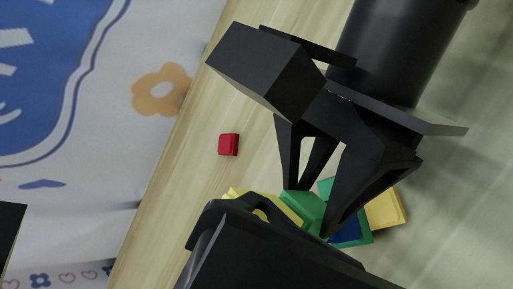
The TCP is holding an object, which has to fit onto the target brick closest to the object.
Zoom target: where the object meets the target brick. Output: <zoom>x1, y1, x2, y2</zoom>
<zoom>230, 169, 350, 289</zoom>
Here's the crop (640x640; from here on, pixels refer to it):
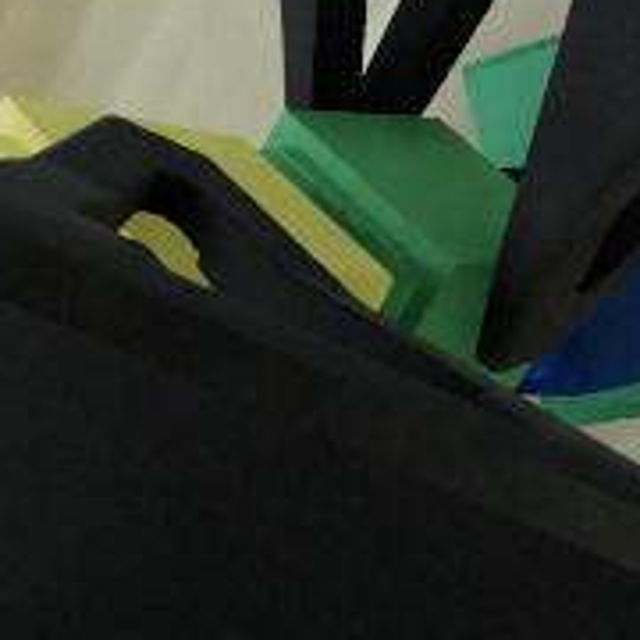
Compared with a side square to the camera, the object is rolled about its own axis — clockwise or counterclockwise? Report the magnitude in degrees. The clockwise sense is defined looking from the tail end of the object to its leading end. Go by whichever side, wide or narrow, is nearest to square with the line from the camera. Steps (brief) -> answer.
Across its leading end, its midline runs from (208, 423) to (317, 203)
Square to the camera, that would run from (253, 452) to (270, 183)
So it's rolled about 31° clockwise
Final answer: clockwise, 31 degrees
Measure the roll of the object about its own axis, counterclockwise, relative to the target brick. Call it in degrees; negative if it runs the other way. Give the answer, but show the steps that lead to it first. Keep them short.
Across its leading end, its midline runs from (208, 423) to (317, 203)
Matched to the target brick, that would run from (202, 415) to (324, 210)
So it's rolled about 6° counterclockwise
Final answer: 6
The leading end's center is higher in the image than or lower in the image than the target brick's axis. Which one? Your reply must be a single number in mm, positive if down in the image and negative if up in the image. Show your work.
Leading end at (262, 314), target brick at (281, 285)
Gap along the axis ≈ 3.5 mm
Pushed straight on, it lands at (279, 313)
Its miss has a component of 28.0 px down in the image
Scale that way ≈ 8.34 px/mm
Offset = 28.0 / 8.34 = 3.4 mm
Final answer: 3.4
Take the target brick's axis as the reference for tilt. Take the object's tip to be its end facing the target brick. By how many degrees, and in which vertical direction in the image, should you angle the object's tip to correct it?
7° up
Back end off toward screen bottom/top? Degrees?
Toward screen top, 7°
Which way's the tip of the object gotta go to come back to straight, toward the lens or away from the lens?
Away
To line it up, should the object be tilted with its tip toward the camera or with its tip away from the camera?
Tilt it 7° with its tip away from the camera.
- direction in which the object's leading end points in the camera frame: [0.76, 0.24, 0.60]
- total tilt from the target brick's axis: 9 degrees
